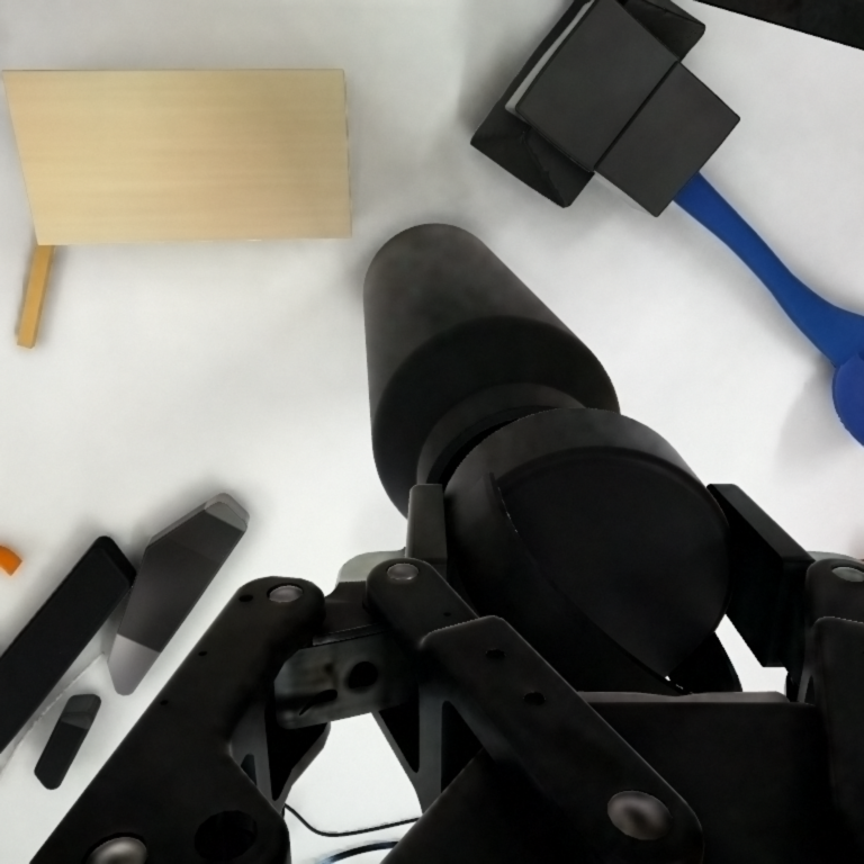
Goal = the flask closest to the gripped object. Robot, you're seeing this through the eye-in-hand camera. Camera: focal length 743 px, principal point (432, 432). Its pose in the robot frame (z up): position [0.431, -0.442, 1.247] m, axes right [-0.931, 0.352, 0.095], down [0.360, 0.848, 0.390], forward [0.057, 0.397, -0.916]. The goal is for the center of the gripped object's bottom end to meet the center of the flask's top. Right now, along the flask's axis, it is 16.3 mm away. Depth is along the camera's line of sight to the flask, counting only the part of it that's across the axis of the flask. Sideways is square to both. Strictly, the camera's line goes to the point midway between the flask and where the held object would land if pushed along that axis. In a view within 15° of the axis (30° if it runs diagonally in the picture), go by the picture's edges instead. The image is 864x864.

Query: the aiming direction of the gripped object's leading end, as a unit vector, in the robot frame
[-0.07, 0.05, -1.00]
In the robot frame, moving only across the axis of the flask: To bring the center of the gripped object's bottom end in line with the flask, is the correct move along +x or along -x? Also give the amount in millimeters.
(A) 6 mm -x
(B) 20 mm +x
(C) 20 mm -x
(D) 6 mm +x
D
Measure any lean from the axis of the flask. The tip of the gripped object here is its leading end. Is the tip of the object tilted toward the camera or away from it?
away
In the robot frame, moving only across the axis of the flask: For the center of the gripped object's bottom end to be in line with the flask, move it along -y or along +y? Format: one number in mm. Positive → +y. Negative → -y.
0
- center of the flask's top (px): (526, 503)
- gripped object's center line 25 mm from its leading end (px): (590, 592)
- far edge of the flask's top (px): (564, 581)
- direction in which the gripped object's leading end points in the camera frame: [-0.02, -0.37, 0.93]
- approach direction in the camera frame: [-0.09, -0.39, 0.92]
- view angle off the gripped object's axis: 31.4 deg
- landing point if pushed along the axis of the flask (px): (549, 496)
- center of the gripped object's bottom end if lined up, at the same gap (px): (541, 537)
